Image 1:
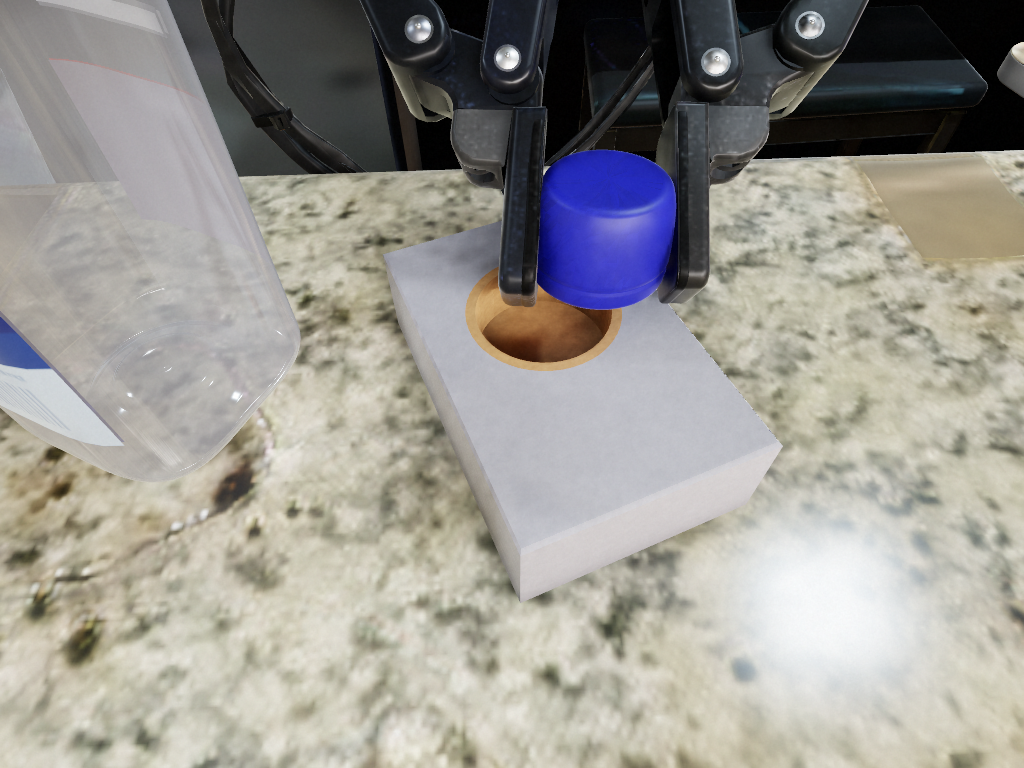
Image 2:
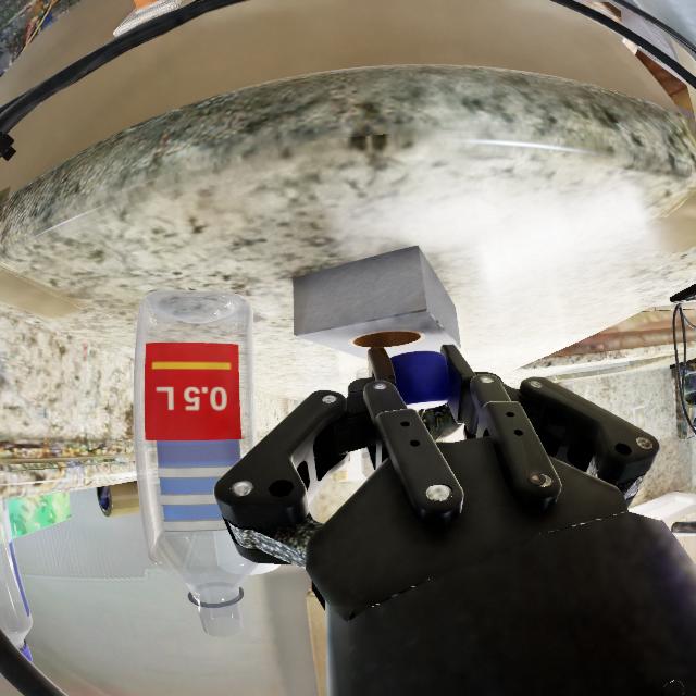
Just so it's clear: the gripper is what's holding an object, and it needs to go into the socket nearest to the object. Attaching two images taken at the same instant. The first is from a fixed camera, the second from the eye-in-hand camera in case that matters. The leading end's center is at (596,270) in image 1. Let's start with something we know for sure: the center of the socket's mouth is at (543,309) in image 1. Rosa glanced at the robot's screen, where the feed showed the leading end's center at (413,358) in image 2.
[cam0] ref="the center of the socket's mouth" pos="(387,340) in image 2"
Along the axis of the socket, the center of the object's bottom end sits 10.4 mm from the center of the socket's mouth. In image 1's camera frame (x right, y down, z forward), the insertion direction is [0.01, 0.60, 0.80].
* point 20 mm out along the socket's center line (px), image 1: (546,245)
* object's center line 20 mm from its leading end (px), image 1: (604,193)
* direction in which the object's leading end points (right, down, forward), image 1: [0.01, 0.66, 0.75]
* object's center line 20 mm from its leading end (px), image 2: (418,400)
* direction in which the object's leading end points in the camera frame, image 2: [-0.06, -0.96, 0.29]
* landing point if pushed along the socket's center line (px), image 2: (411,337)
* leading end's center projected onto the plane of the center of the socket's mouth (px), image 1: (591,302)
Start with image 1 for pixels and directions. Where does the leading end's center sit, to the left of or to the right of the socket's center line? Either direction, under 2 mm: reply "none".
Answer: right
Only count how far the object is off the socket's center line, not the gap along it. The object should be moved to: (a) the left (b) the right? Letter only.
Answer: a
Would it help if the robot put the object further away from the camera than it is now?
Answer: No
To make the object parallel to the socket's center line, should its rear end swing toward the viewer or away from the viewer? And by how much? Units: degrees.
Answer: toward, 4°
